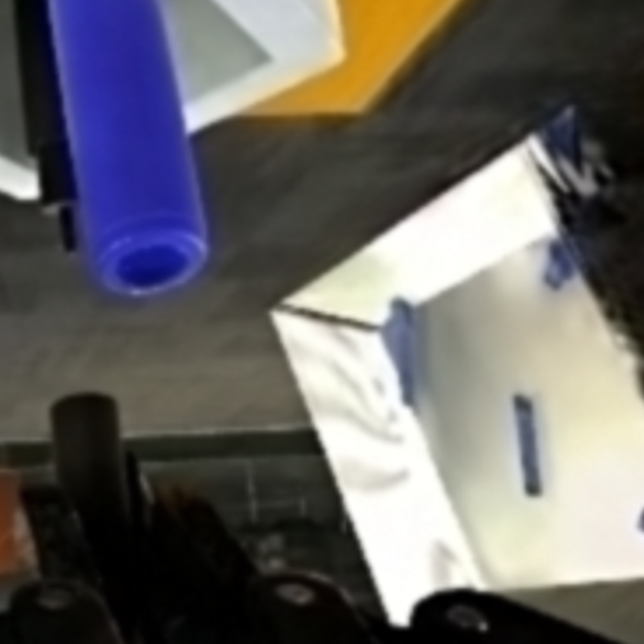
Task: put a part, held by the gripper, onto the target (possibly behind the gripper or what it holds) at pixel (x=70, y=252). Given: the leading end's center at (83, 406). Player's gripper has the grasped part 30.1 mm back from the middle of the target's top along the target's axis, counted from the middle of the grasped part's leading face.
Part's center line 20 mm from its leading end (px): (93, 510)
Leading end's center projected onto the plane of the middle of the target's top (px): (69, 253)
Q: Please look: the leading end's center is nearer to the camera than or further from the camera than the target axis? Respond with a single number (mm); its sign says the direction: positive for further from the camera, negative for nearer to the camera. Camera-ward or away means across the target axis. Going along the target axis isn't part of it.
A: 0
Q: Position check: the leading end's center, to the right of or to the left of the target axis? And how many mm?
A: 0 mm
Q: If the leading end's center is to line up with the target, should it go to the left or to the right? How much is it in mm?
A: 0 mm
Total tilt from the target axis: 10°
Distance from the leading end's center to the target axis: 0 mm
